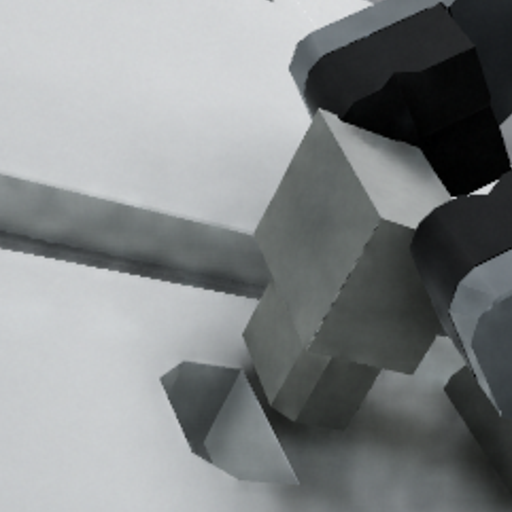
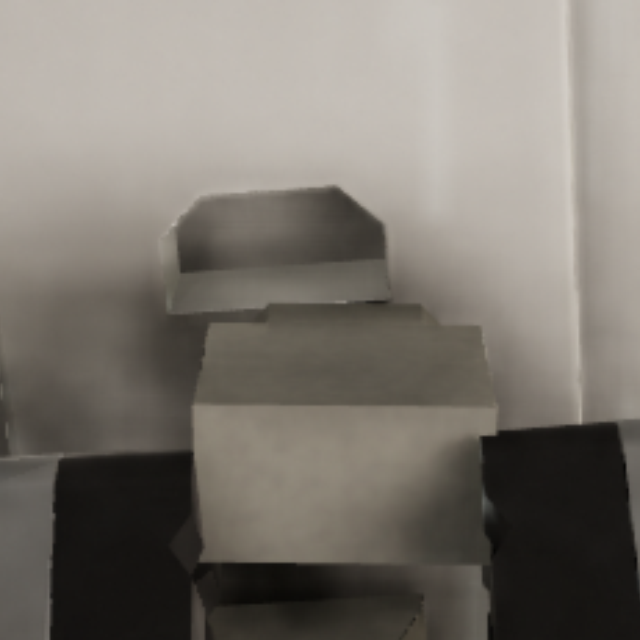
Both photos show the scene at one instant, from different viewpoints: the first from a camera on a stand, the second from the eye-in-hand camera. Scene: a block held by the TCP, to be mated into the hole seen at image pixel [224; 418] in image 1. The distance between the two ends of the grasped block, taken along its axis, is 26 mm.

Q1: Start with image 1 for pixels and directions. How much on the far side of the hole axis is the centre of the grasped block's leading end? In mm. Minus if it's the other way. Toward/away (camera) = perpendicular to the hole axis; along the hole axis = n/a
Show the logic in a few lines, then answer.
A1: Image 1: leading end at [290, 376], hole at [224, 418]
Image 2: leading end at [344, 348], hole at [274, 249]
Let g be the gap along the axis, d the offset away from image 1's camera, and s the offset to the right in image 1
s ≈ 3.9 mm
In image 1 it looks 7.2 mm out along the axis: 0.84 g + 0.55 d - 0.01 s = 7.2
In image 2 it looks 6.8 mm across the axis (right is positive): 0.92 d - 0.38 s = 6.8
Solving: g = 2.7 mm, d = 9.0 mm
Answer: +9.0
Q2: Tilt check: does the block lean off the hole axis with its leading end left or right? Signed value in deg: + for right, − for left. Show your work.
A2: Leading end at [290, 376]
20 mm back along its center line: [373, 229]
If it were straight, that would be at [371, 228]
The difference has a component of 2.9 px right
At about 10.21 px/mm, that's 2.9 / 10.21 = 0.3 mm
Its rear end leans asin(0.3 / 20) = 1° that way, so its leading end points left
Answer: -1
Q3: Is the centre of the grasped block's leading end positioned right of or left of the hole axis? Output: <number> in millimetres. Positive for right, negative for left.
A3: +3.9
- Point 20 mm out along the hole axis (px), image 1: [305, 263]
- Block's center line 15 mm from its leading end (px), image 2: [344, 421]
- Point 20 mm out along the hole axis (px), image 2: [264, 332]
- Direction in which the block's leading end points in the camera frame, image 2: [0.02, -0.35, 0.94]
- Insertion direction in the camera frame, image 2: [0.02, -0.34, 0.94]
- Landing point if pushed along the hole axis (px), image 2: [344, 337]
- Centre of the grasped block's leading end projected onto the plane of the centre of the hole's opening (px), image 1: [280, 395]
